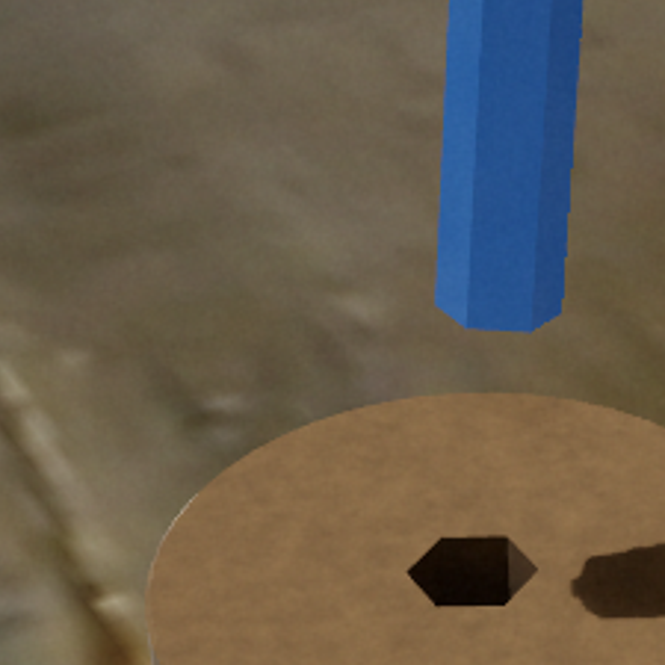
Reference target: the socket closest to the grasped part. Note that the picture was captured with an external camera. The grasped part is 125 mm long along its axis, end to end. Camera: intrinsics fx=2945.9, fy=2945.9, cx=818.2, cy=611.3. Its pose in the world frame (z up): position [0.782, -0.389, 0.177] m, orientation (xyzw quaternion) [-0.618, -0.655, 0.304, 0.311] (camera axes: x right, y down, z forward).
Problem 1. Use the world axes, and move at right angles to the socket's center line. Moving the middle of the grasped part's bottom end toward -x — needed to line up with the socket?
Yes
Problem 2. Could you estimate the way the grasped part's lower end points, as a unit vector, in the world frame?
[0.18, -0.07, -0.98]
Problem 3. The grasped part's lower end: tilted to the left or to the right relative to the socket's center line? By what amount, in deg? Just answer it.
Left, 5°
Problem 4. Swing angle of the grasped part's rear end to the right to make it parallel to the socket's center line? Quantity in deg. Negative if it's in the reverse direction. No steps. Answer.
-5
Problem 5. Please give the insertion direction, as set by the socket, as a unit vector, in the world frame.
[0.00, 0.00, -1.00]
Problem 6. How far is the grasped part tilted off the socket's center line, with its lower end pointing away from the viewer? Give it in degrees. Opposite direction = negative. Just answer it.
-10
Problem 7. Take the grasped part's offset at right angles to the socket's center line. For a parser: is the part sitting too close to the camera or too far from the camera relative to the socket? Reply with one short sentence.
It is too close to the camera.
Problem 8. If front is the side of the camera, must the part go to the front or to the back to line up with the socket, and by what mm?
To the back, 1 mm.
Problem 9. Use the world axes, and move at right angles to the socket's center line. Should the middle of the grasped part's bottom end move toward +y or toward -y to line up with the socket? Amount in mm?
-y, 3 mm
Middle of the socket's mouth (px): (472, 571)
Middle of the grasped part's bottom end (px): (498, 308)
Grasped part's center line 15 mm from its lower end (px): (509, 115)
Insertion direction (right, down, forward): [-0.03, 0.78, 0.62]
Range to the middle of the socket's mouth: 23.7 cm
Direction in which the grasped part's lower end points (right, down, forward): [-0.10, 0.88, 0.47]
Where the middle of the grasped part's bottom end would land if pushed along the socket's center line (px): (510, 577)
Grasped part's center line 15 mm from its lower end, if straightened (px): (491, 130)
